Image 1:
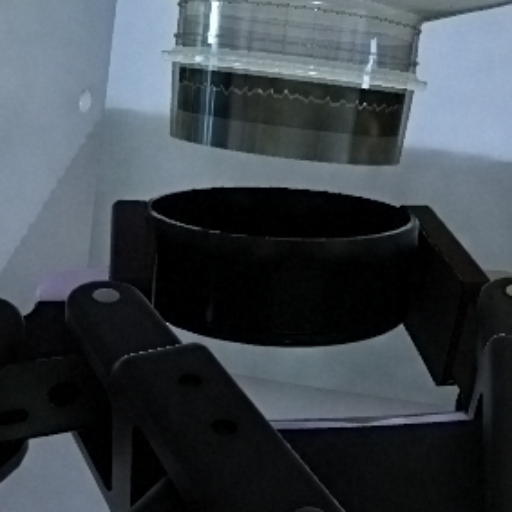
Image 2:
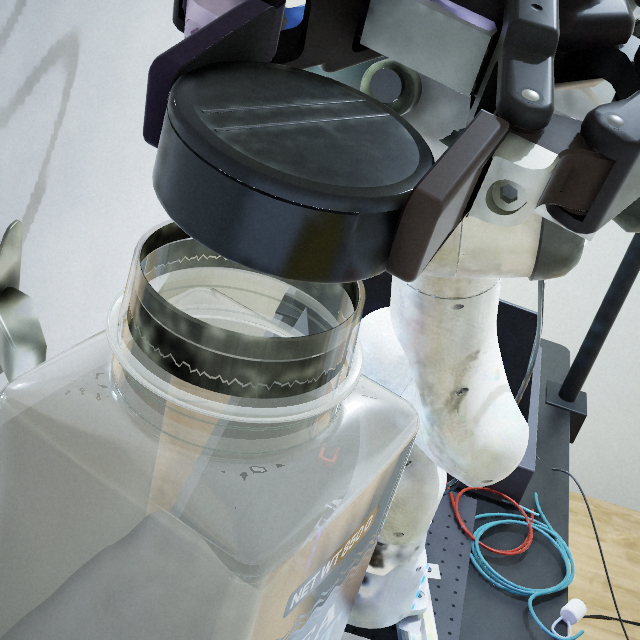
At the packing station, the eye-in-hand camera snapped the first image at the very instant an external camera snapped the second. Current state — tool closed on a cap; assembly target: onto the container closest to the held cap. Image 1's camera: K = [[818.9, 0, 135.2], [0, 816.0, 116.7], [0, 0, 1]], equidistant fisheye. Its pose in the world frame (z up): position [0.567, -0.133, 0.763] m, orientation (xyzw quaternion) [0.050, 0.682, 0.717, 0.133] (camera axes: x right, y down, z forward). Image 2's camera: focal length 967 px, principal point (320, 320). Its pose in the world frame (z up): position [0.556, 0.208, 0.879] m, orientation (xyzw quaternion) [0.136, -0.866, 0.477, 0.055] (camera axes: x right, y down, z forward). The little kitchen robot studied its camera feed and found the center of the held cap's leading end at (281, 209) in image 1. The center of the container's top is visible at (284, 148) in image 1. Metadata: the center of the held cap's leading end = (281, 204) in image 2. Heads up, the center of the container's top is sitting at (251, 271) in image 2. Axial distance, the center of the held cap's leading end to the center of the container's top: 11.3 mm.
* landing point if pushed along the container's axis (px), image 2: (271, 250)
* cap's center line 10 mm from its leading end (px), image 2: (294, 163)
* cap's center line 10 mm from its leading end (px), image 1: (278, 257)
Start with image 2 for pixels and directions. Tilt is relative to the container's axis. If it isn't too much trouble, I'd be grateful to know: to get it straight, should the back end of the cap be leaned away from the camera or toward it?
Away
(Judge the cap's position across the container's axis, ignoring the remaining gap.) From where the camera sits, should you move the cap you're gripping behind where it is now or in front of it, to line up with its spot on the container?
In front
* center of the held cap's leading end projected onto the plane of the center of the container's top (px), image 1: (288, 152)
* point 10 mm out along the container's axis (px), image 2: (261, 229)
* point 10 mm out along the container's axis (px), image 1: (278, 194)
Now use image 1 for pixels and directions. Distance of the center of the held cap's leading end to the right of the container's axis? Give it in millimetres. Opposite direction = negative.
1
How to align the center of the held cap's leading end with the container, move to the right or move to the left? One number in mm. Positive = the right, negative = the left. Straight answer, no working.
-1
